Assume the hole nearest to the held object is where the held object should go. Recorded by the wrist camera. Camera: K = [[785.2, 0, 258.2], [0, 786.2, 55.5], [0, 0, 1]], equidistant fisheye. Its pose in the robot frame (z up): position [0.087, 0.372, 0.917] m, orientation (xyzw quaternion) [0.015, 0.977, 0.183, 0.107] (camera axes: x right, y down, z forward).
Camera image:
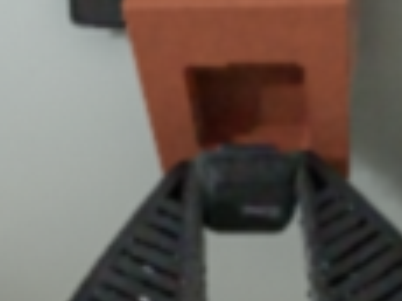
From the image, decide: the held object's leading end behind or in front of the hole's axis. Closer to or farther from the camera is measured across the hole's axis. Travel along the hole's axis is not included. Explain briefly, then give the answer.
Leading end at [246, 163], hole at [248, 109]
Gap along the axis ≈ 3.1 mm
Pushed straight in, it lands at [248, 151]
Its miss has a component of 41.1 px away from the viewer
Scale that way ≈ 4.01 px/mm
Offset = 41.1 / 4.01 = 10.2 mm
Answer: behind
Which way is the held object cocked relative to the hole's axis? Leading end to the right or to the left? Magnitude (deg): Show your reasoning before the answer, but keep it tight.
Leading end at [246, 163]
10 mm back along its center line: [249, 207]
If it were straight, that would be at [241, 207]
The difference has a component of 8.4 px to the right
At about 5.97 px/mm, that's 8.4 / 5.97 = 1.4 mm
Its tail end leans asin(1.4 / 10) = 8° that way, so its leading end points to the left
Answer: 8 degrees left
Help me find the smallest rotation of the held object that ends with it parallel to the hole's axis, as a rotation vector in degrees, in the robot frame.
[1, 8, -2]
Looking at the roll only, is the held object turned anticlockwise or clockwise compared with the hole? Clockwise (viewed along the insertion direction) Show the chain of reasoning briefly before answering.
Across its leading end, its midline runs from [218, 163] to [275, 164]
Matched to the hole, that would run from [218, 166] to [275, 161]
So it's rolled about 10° clockwise
Answer: clockwise
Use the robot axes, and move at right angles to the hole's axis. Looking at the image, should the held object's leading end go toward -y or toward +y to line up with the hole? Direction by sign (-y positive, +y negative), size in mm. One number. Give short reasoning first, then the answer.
Move to the right ≈ -1.1 mm, along [-0.97, 0.20, -0.15]
Move away from the viewer ≈ -10.3 mm, along [0.23, 0.93, -0.29]
y: -1.1 × 0.2 + -10.3 × 0.93 = -9.8 mm
Answer: +9.8
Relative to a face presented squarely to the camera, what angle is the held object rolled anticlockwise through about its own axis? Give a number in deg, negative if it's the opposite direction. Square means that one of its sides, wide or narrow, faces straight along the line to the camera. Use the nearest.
-7
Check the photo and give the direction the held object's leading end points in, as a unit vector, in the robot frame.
[0.22, -0.33, -0.92]
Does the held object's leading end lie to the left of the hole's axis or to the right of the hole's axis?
right
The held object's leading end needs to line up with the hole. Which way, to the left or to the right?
left
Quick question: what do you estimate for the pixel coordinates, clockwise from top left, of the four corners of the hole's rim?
[181, 65], [303, 64], [309, 150], [198, 149]
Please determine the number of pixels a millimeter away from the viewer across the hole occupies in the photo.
4.2
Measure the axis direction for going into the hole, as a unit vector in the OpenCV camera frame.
[0.09, -0.64, 0.76]
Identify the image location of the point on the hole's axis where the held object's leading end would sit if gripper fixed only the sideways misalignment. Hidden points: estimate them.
[246, 122]
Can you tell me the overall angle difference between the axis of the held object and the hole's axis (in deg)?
8
